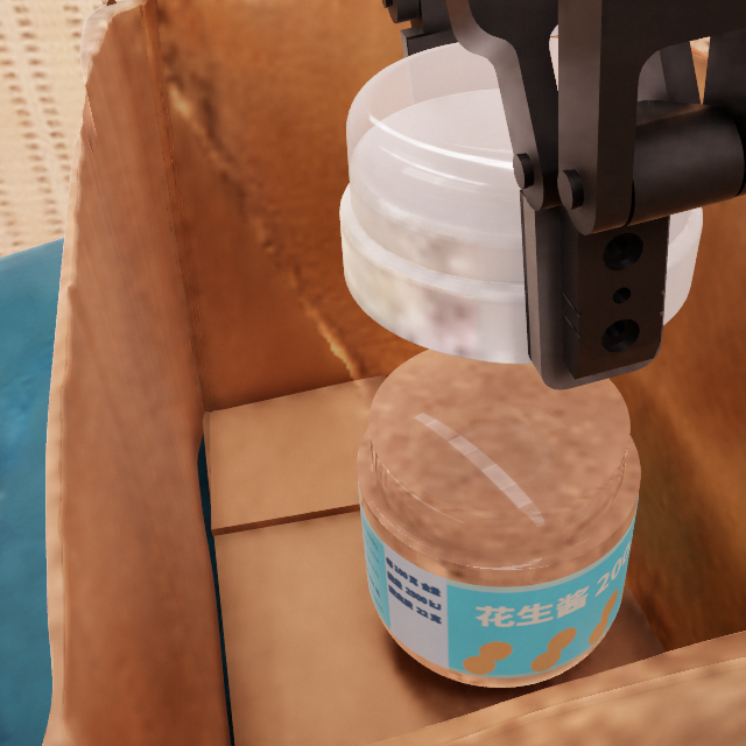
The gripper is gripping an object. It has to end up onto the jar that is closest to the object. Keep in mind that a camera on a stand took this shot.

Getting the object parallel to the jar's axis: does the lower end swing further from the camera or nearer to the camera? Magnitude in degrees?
1 degree further
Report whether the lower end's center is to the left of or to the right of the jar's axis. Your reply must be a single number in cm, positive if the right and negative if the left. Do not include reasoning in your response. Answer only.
0.26
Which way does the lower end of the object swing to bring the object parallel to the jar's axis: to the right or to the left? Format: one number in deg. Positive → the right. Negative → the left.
1
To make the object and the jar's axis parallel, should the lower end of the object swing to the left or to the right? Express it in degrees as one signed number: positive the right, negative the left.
1
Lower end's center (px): [513, 260]
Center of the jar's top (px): [497, 414]
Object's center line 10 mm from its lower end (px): [516, 218]
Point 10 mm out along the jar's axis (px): [498, 382]
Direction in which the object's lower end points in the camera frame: [0.04, 0.78, 0.62]
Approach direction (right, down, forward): [0.06, 0.78, 0.63]
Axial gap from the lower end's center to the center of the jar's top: 4.27 cm
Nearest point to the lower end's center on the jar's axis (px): [501, 261]
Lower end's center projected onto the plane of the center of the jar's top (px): [508, 414]
